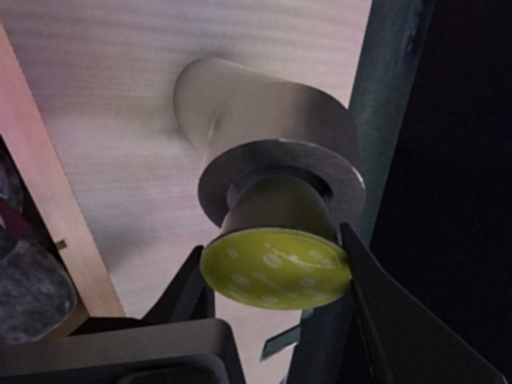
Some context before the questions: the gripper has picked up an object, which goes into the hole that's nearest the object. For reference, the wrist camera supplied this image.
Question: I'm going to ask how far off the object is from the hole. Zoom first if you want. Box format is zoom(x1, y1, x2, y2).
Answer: zoom(180, 90, 470, 380)
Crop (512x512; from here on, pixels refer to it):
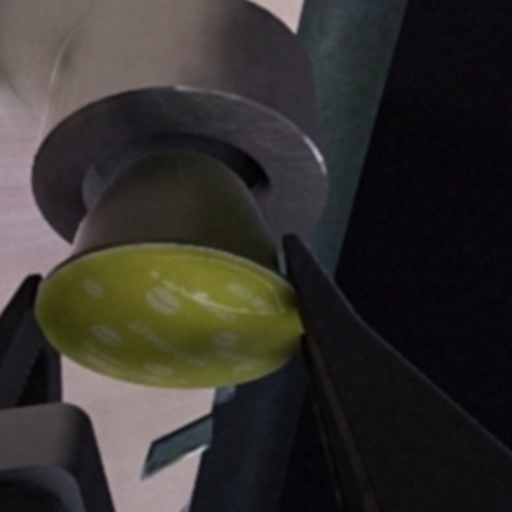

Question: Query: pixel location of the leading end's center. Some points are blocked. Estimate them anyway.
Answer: [178, 191]

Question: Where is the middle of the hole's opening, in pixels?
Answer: [176, 198]

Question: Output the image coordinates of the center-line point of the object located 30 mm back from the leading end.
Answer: [171, 304]

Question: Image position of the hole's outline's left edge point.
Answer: [82, 194]

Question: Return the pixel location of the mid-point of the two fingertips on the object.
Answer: [164, 272]

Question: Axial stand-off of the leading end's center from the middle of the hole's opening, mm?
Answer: 5.1 mm

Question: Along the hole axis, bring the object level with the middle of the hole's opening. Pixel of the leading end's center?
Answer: [178, 174]

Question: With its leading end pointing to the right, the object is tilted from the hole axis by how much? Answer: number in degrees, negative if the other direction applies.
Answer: 1

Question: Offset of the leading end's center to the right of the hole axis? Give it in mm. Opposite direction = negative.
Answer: 0.2

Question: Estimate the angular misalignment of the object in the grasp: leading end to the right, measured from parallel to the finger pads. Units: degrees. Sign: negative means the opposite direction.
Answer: 6

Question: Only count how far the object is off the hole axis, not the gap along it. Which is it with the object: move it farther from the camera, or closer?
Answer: Move it farther from the camera, 8.7 mm.
